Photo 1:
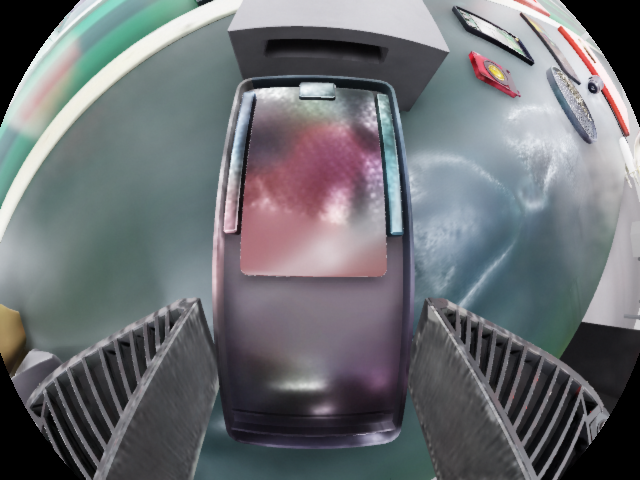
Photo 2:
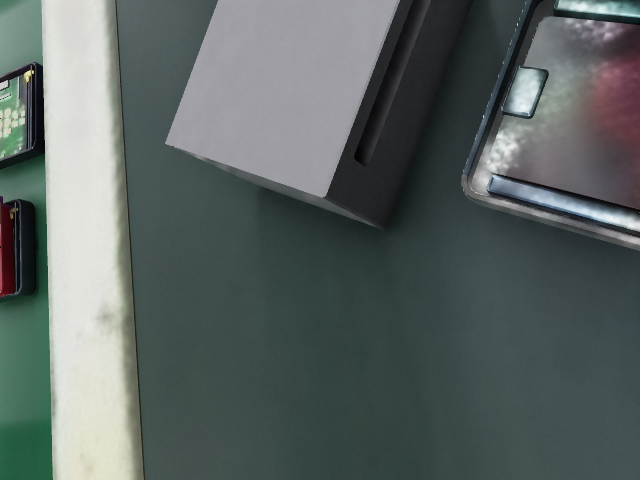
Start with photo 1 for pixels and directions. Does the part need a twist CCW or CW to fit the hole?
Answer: It needs a 2° twist CW.
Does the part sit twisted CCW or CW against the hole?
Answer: It sits twisted 2° CCW.
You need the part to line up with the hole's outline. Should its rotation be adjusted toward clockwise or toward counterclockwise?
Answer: It should be adjusted toward clockwise.
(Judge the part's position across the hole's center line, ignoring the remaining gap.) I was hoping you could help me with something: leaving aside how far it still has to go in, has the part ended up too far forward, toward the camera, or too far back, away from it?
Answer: forward
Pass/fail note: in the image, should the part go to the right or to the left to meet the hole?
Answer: To the right
